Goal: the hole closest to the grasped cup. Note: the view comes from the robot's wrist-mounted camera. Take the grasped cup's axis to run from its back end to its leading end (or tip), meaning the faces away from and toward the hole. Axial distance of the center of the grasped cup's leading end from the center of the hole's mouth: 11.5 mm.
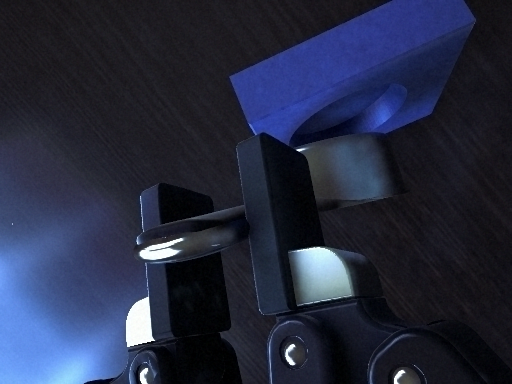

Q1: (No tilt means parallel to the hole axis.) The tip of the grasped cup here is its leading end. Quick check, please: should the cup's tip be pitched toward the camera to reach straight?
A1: No
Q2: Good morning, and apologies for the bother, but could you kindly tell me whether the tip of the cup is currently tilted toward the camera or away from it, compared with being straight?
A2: Toward
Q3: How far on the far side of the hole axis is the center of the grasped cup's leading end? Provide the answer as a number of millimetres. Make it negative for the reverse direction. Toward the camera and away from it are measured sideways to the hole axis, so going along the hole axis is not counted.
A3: -16.2
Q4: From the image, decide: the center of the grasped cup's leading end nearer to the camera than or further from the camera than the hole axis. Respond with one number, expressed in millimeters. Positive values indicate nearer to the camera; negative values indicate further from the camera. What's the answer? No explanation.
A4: 16.2
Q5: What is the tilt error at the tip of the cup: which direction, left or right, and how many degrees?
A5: Right, 12°
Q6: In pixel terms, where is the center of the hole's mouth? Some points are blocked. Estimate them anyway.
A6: (347, 122)
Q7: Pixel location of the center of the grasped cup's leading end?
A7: (321, 149)
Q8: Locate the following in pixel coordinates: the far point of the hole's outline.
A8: (353, 140)
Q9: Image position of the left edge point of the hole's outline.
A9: (290, 150)
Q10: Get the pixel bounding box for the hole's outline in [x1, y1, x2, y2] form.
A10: [289, 83, 406, 154]
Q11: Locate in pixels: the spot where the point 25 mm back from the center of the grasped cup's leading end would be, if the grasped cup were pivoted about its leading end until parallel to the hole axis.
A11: (346, 204)
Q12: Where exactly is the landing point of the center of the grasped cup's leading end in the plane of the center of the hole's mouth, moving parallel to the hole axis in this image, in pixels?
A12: (310, 125)
